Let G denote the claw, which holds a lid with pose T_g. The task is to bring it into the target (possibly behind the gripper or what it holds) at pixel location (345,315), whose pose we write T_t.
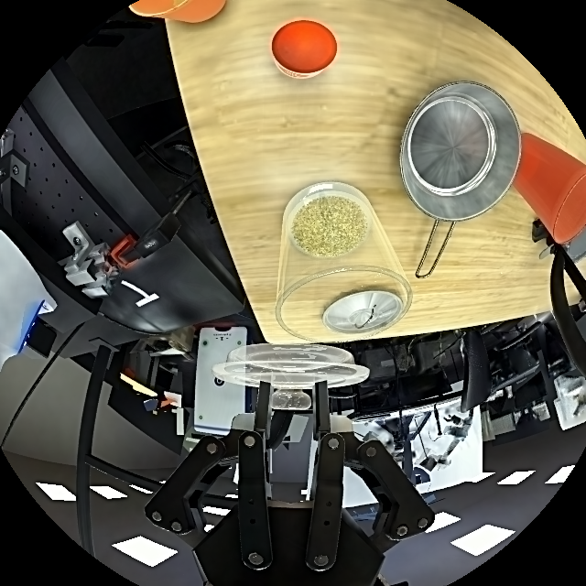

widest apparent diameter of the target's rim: 129 px
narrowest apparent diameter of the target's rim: 68 px
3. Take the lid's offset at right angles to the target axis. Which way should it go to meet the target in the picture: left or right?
Right
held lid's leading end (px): (290, 358)
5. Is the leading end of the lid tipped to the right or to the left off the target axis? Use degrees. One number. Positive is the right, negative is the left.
2
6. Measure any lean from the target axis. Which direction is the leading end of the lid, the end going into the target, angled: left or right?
right
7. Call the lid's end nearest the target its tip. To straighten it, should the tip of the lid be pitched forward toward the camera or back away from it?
The tip should be pitched back away from the camera.
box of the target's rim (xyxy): [280, 271, 408, 341]
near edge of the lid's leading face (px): (279, 341)
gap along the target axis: 22.6 mm
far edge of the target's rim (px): (341, 341)
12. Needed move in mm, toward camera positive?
9.1 mm
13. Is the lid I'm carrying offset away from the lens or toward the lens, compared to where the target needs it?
It's offset away from the lens.
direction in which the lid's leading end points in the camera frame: [0.02, -0.88, 0.48]
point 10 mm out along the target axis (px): (347, 329)
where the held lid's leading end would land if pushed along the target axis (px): (290, 326)
